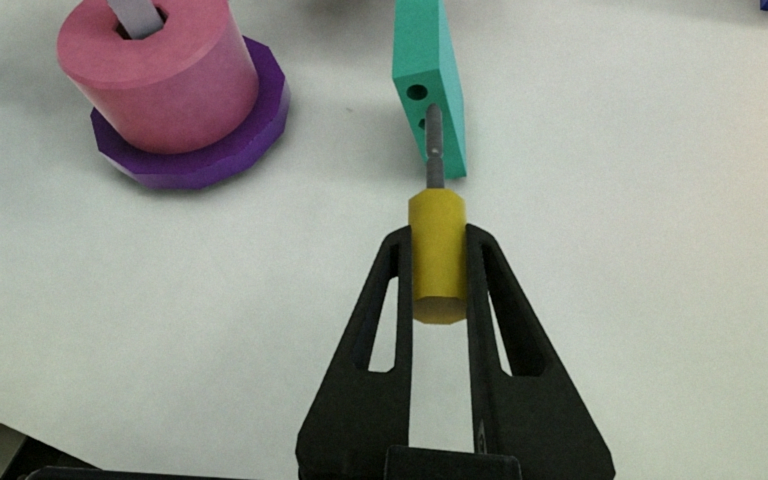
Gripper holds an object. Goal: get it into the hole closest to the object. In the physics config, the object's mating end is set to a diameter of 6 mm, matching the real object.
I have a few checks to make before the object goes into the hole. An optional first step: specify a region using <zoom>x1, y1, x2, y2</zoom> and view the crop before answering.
<zoom>370, 70, 490, 190</zoom>
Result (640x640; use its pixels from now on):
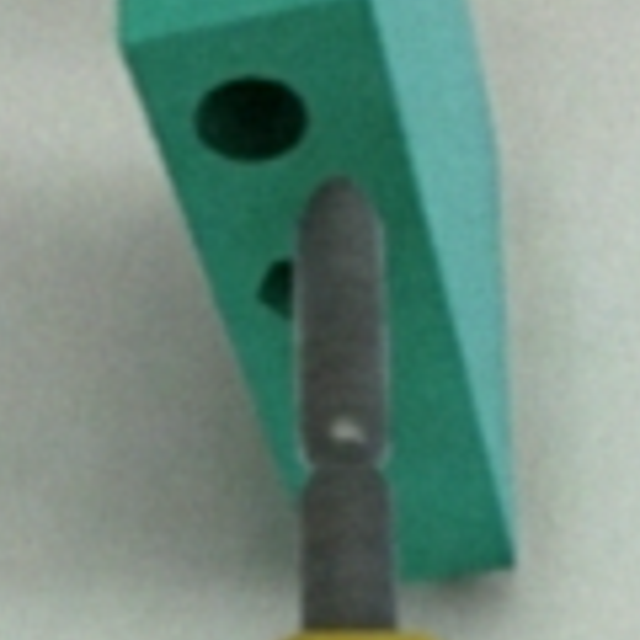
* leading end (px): [337, 193]
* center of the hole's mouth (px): [250, 120]
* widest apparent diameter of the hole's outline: 114 px
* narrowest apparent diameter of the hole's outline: 85 px
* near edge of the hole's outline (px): [250, 76]
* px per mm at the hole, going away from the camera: 10.6
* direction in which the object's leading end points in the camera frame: [0.05, -0.82, 0.57]
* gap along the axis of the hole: 7.2 mm
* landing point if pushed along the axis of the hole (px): [336, 116]
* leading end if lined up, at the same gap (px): [249, 197]
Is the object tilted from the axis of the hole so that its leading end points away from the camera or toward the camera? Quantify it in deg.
away, 8 deg
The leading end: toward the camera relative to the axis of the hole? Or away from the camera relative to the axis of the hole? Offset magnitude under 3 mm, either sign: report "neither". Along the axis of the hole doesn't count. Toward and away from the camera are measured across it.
neither
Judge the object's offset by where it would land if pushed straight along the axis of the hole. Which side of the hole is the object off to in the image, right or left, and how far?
Right, 6.0 mm
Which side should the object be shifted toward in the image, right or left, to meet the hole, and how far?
Left, 6.0 mm
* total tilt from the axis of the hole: 8 deg
